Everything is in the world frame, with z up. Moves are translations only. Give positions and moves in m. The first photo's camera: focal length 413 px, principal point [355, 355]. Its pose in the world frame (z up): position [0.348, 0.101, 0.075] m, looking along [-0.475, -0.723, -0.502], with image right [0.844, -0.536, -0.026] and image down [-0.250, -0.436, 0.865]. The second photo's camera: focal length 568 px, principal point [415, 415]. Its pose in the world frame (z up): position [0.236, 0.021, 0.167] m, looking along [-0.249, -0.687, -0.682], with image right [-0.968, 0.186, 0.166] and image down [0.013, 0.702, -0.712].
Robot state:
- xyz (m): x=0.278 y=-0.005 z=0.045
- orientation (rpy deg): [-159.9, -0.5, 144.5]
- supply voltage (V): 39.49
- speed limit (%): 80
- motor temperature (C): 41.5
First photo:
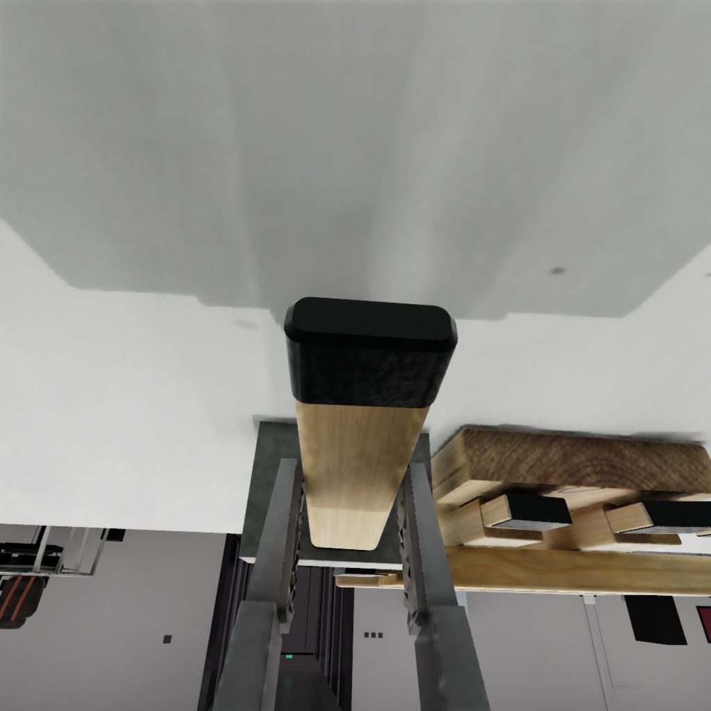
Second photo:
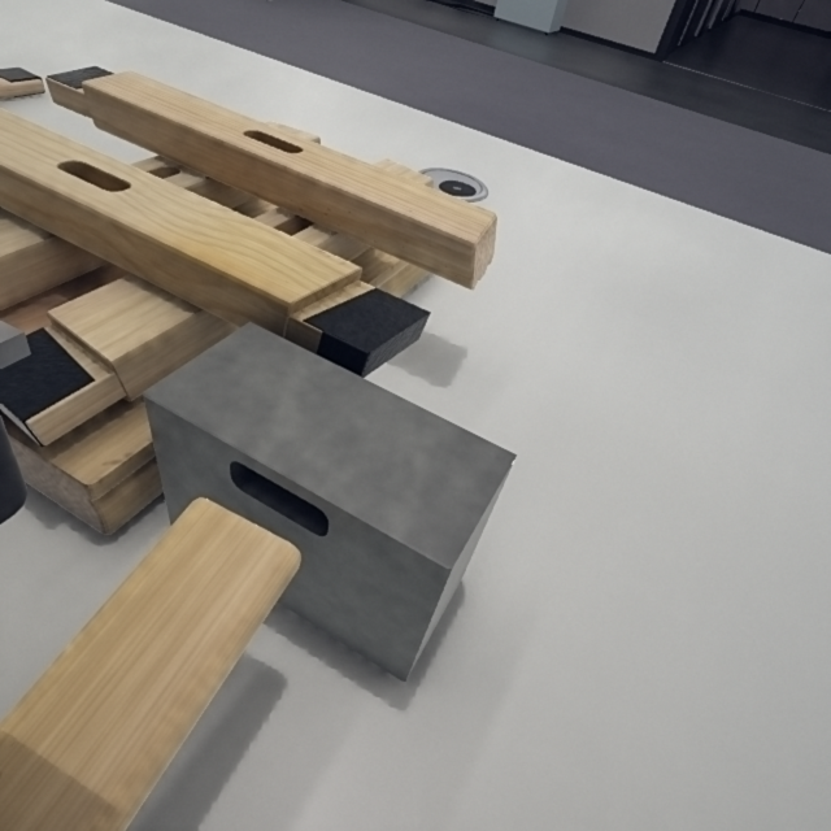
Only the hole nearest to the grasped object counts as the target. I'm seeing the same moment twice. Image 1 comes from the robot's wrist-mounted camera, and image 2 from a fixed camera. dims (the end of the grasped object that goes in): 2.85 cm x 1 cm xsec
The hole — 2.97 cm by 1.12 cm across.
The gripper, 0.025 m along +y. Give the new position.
x=0.278 y=0.020 z=0.045
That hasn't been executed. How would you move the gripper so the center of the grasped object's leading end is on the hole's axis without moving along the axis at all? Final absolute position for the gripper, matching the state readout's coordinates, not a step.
x=0.279 y=-0.006 z=0.044
